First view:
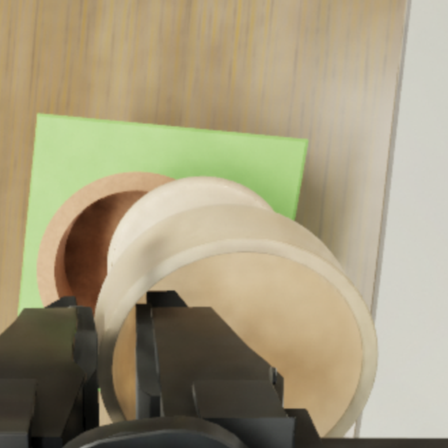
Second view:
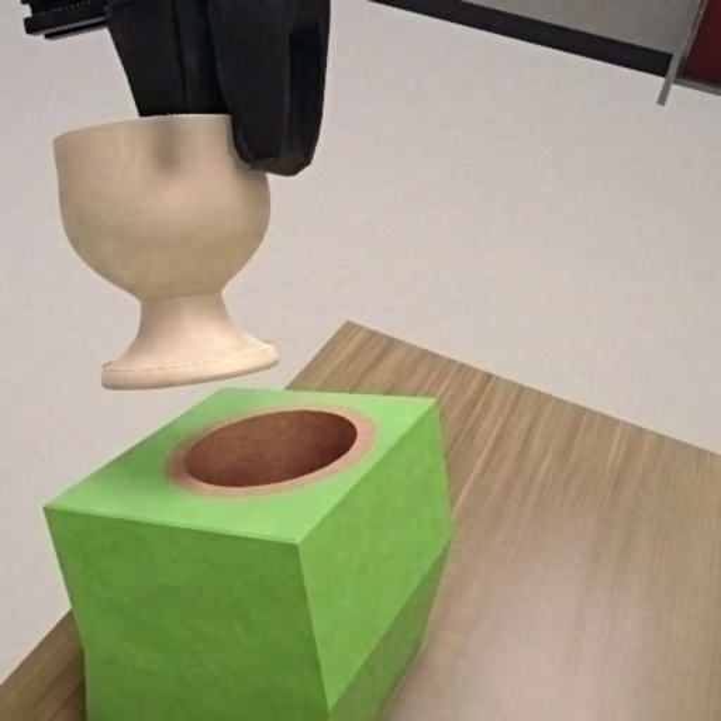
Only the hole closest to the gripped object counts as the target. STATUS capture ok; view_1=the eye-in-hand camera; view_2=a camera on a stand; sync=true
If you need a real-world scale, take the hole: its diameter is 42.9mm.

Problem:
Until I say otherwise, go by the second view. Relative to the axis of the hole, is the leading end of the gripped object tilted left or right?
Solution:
Left
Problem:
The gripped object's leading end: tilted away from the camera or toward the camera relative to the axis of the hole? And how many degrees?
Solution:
Toward, 11°
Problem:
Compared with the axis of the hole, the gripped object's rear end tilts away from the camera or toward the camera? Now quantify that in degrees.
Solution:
Away, 11°
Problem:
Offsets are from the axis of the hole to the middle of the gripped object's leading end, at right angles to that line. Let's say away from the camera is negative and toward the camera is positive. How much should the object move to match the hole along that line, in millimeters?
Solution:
+3.6 mm
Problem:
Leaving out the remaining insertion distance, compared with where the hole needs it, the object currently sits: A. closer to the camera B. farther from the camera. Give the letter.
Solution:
B
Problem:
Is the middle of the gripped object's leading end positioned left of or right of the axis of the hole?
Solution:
Left
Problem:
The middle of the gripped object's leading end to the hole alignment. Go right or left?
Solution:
Right
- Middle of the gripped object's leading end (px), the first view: x=196, y=263
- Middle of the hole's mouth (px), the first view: x=134, y=272
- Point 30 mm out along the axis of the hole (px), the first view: x=133, y=289
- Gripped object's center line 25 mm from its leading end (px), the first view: x=210, y=302
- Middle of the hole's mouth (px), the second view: x=270, y=445
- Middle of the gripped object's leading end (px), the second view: x=192, y=373
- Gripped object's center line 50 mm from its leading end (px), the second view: x=162, y=161
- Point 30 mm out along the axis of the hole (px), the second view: x=248, y=329
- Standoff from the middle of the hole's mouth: 21.0 mm
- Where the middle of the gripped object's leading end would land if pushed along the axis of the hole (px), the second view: x=209, y=452
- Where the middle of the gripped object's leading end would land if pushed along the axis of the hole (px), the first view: x=190, y=253
